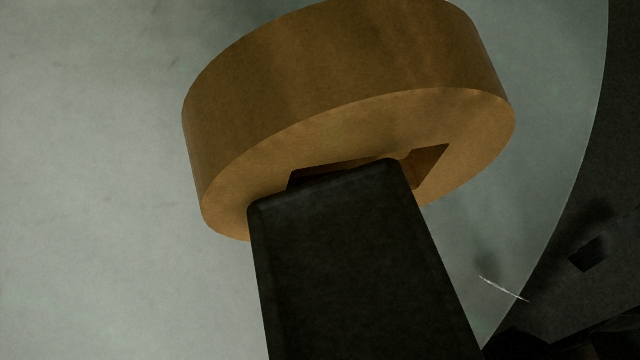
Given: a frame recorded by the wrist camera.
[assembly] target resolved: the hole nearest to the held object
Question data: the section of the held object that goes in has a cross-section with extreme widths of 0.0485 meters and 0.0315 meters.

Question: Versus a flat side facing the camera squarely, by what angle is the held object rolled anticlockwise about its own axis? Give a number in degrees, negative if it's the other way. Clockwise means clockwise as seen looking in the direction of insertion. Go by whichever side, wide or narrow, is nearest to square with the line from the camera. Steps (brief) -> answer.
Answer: Across its leading end, its midline runs from (264,231) to (398,188)
Square to the camera, that would run from (263,230) to (399,190)
So it's rolled about 2° anticlockwise
Answer: 2
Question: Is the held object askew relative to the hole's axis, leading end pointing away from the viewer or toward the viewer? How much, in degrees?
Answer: 24° away
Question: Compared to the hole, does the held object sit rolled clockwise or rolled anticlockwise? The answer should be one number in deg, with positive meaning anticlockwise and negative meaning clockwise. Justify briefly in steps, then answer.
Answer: Across its leading end, its midline runs from (264,231) to (398,188)
Matched to the hole, that would run from (260,215) to (398,204)
So it's rolled about 19° anticlockwise
Answer: 19
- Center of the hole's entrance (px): (360,180)
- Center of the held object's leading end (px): (331,210)
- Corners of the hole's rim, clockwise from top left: (291,170), (451,142), (416,189), (277,215)
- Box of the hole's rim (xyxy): [277, 142, 451, 215]
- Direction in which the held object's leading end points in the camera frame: [-0.19, -0.67, 0.72]
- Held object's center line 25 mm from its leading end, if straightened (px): (353,284)
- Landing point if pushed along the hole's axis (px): (325,191)
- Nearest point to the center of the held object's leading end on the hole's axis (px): (367,199)
